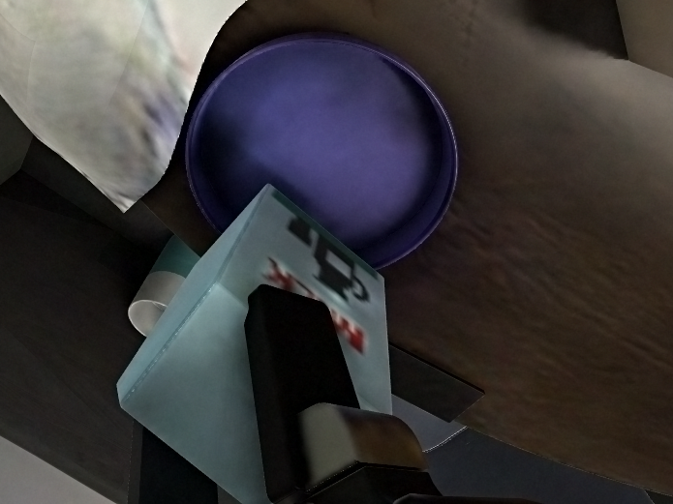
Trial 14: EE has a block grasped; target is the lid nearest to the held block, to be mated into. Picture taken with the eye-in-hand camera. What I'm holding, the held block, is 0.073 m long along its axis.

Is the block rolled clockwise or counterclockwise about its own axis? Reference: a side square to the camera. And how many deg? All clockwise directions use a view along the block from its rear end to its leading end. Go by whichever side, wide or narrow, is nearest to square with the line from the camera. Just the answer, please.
Clockwise, 23 degrees
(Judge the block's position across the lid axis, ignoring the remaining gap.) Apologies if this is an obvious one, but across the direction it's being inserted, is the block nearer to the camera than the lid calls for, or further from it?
further
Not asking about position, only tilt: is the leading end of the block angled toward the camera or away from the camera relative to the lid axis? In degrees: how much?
Away, 4 degrees
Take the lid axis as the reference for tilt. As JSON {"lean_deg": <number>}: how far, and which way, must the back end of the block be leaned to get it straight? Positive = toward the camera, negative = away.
{"lean_deg": -4}
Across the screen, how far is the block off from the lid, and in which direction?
5.5 mm to the left
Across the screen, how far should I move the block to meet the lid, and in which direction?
5.5 mm to the right
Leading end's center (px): (283, 271)
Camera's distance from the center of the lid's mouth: 15.3 cm
